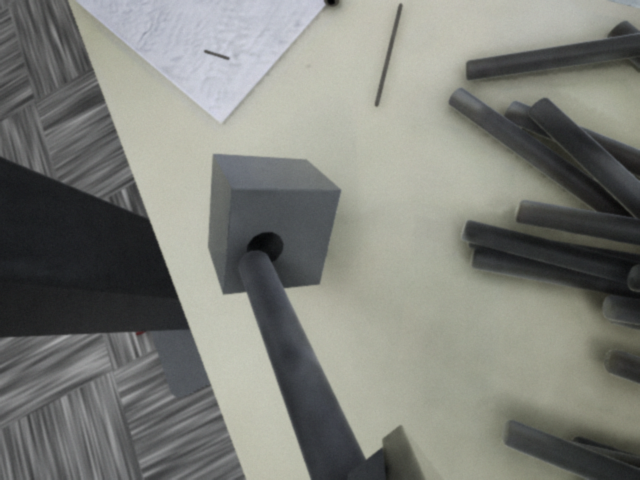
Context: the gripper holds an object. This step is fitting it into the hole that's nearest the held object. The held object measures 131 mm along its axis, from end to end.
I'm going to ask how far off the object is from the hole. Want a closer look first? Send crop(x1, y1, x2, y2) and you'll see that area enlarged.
crop(200, 220, 320, 340)
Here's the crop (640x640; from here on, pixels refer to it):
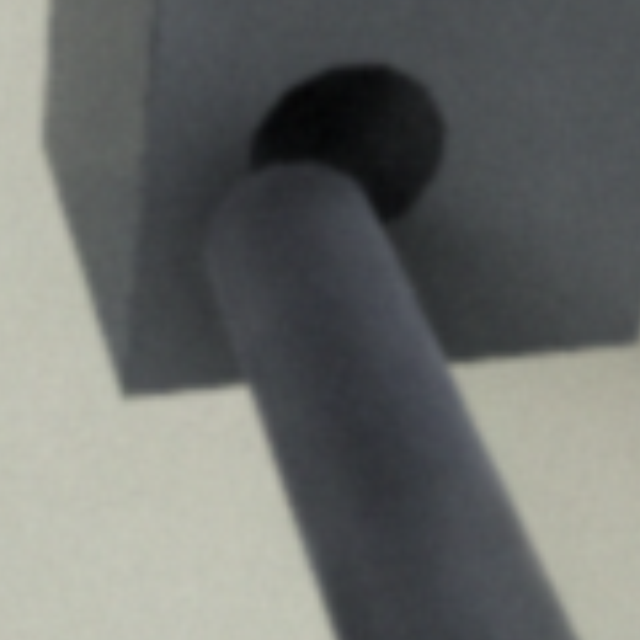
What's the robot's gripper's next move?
Move the object 5.7 mm to the right and 1.9 mm toward the viewer. Then push it straight in.
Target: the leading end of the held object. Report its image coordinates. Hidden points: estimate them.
[285, 223]
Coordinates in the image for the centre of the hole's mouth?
[348, 153]
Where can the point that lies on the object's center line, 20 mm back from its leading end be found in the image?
[364, 415]
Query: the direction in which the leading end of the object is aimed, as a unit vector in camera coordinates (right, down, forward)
[-0.37, -0.50, 0.78]
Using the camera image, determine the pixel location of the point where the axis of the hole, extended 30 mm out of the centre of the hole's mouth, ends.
[508, 442]
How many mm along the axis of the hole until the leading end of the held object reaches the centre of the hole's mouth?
1.1 mm
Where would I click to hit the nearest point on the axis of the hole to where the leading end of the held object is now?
[353, 162]
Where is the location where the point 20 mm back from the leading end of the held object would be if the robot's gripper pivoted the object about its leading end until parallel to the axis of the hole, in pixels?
[376, 413]
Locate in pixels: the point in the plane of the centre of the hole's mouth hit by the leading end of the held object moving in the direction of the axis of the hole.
[280, 213]
